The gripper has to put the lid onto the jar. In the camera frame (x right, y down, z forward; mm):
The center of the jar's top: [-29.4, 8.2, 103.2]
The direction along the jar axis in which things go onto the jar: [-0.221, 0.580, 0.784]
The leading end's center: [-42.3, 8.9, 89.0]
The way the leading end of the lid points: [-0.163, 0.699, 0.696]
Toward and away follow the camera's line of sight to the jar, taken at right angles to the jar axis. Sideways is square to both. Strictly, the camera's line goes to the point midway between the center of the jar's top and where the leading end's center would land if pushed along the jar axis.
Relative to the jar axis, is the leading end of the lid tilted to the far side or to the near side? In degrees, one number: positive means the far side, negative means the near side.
-9
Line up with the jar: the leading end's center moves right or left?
Right
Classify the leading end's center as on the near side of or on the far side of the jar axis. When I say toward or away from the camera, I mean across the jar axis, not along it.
Near side
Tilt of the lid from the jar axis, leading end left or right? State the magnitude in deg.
0 degrees
